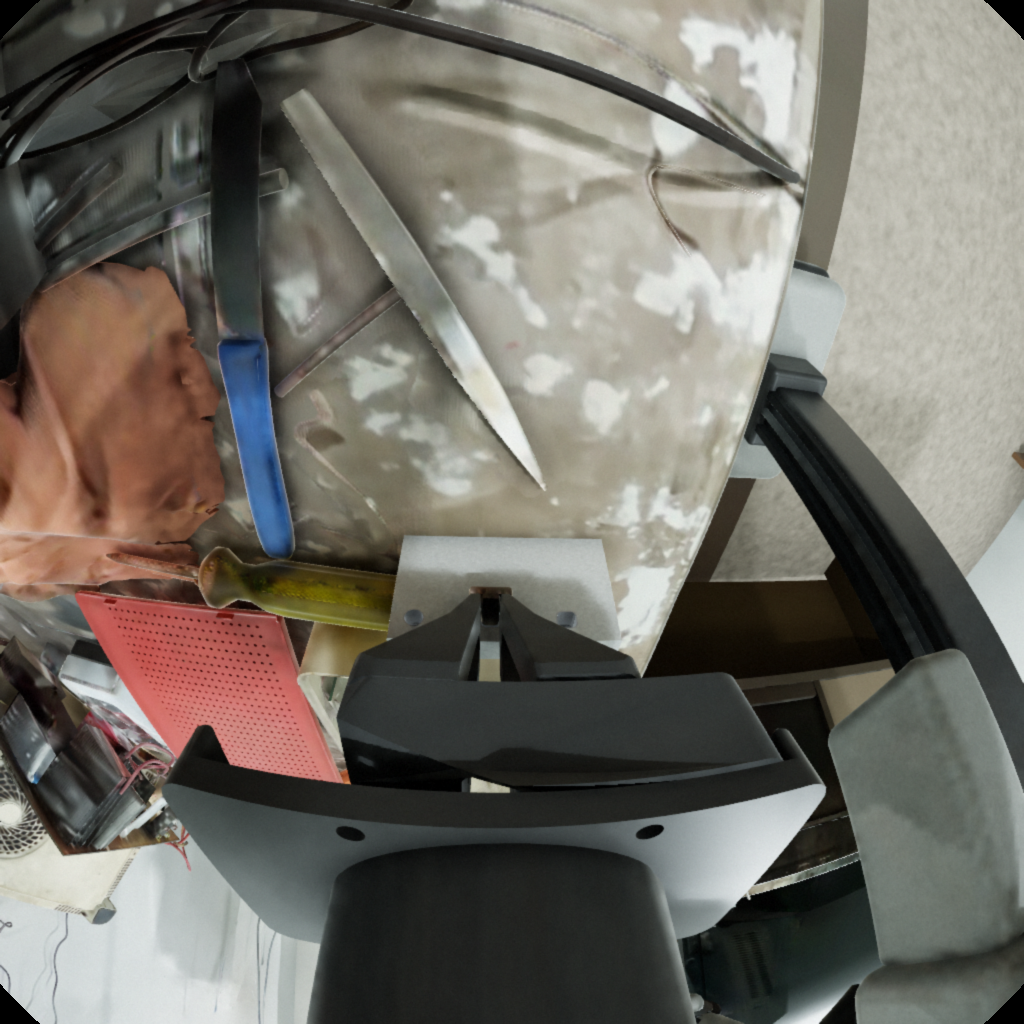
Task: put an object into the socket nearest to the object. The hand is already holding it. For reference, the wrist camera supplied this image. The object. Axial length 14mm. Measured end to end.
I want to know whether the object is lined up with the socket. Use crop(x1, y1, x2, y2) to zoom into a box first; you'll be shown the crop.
crop(430, 570, 530, 670)
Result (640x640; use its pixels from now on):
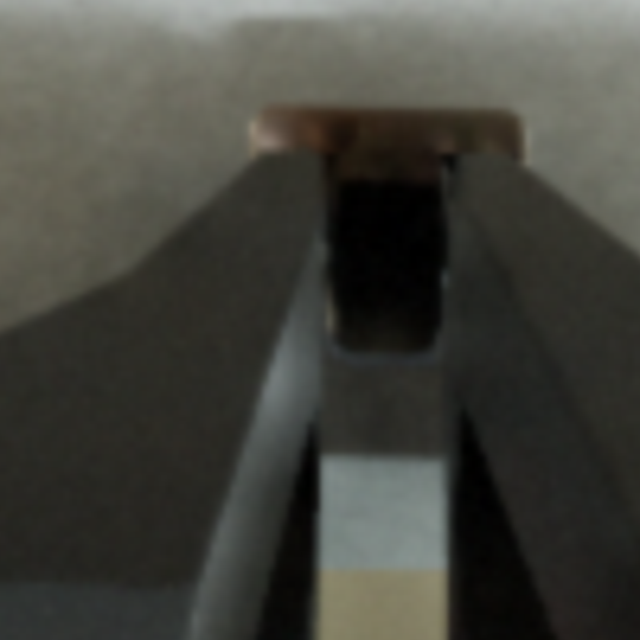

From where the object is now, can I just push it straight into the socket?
No. Tilt the object's tail end 7° toward the viewer, pivoting on its leading end. Shift the object 5.0 mm away from the viewer. Then guide it straight in.

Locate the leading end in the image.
[383, 324]

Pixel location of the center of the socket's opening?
[386, 315]

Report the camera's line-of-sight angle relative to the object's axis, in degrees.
42°

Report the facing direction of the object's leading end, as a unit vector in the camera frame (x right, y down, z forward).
[-0.06, 0.81, 0.58]

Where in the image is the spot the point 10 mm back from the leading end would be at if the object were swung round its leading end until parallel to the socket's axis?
[387, 213]
